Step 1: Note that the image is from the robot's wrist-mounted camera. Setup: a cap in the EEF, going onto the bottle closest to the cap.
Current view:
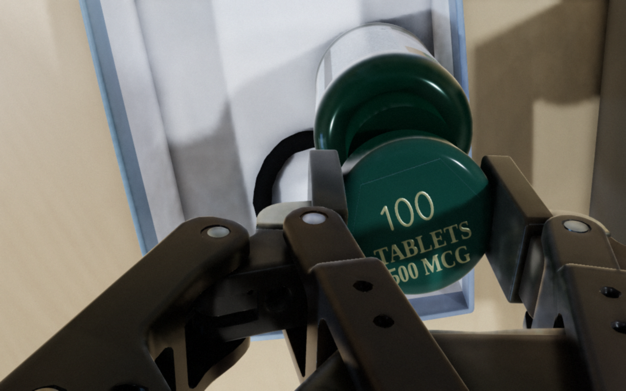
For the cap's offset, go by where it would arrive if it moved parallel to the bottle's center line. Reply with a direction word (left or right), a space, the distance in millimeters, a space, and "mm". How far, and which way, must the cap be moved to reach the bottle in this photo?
right 3.0 mm
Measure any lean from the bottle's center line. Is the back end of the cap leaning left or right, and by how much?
Right, 4°
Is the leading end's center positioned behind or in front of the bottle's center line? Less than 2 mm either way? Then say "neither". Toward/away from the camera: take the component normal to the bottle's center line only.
behind
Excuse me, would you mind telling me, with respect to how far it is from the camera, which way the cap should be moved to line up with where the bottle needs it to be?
Nearer the camera
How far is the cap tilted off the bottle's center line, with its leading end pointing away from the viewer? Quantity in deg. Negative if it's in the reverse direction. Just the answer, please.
6
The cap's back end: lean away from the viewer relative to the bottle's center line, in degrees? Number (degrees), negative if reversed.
-6
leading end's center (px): (404, 202)
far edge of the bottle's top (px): (418, 208)
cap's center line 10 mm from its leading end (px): (410, 212)
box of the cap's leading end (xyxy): [331, 128, 478, 271]
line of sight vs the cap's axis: 17°
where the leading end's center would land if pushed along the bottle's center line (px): (399, 186)
